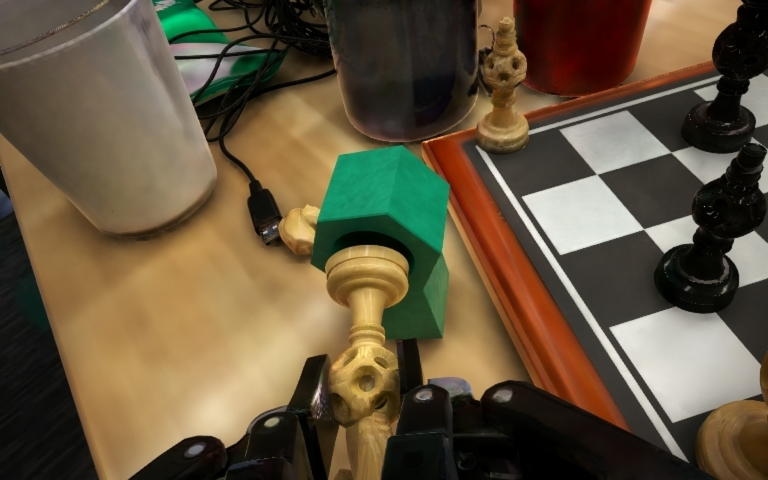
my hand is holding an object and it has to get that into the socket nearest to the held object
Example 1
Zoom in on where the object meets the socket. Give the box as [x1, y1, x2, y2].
[210, 140, 550, 480]
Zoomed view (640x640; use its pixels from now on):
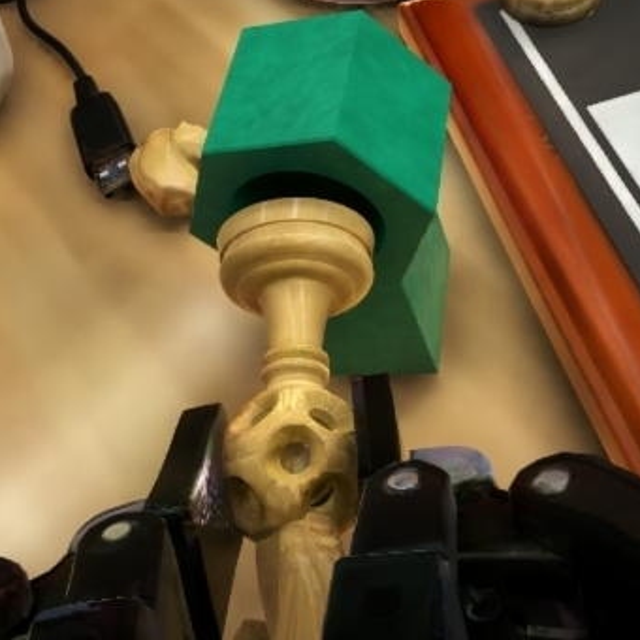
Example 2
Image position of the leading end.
(295, 242)
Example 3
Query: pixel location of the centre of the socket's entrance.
(306, 224)
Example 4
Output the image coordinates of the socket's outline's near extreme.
(318, 174)
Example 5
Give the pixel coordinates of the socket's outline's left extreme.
(228, 207)
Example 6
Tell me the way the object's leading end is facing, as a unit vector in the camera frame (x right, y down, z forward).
[-0.03, -0.81, 0.58]
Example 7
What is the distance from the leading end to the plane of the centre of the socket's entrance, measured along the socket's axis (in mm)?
3.3
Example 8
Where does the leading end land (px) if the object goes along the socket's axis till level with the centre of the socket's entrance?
(298, 229)
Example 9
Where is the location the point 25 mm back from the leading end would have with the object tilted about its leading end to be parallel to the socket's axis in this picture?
(270, 351)
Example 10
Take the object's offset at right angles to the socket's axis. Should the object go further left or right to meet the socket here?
right
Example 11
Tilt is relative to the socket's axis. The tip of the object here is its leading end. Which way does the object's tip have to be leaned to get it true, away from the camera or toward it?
Away
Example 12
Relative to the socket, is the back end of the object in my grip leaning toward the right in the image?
Yes
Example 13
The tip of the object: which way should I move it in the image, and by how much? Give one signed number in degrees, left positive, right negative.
-12°
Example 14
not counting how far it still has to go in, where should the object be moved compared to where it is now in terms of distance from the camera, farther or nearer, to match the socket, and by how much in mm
nearer, 2.2 mm
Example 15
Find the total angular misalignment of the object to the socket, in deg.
12
